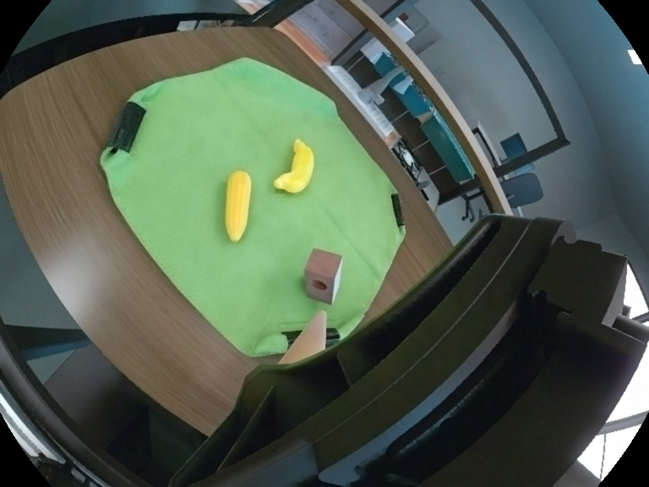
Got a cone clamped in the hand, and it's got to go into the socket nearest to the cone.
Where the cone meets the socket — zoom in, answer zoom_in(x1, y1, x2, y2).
zoom_in(250, 250, 410, 410)
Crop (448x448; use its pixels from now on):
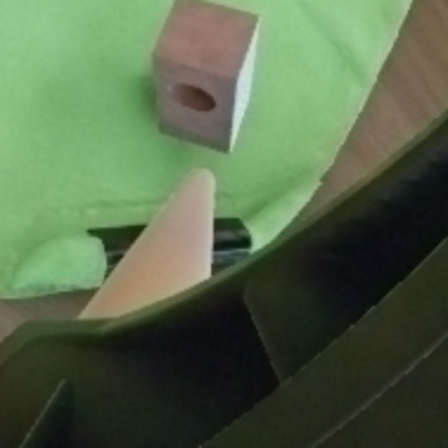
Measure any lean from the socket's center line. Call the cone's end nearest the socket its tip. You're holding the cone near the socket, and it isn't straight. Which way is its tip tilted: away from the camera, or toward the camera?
away
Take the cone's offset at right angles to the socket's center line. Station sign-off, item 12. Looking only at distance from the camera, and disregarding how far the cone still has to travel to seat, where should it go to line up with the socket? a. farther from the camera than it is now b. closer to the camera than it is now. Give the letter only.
a
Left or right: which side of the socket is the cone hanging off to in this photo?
right
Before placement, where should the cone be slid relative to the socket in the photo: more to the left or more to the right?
It should be slid more to the left.
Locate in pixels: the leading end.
(203, 171)
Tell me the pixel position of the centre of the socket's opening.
(192, 97)
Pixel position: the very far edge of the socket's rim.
(189, 107)
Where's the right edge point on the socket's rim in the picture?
(215, 106)
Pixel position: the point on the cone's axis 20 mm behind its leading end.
(177, 242)
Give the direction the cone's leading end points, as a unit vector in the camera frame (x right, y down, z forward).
[0.27, -0.55, 0.79]
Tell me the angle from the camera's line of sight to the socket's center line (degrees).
63.6
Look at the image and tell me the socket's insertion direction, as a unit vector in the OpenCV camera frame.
[0.31, -0.75, 0.58]
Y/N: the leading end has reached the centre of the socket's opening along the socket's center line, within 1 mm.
no
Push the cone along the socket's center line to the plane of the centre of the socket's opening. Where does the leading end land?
(232, 91)
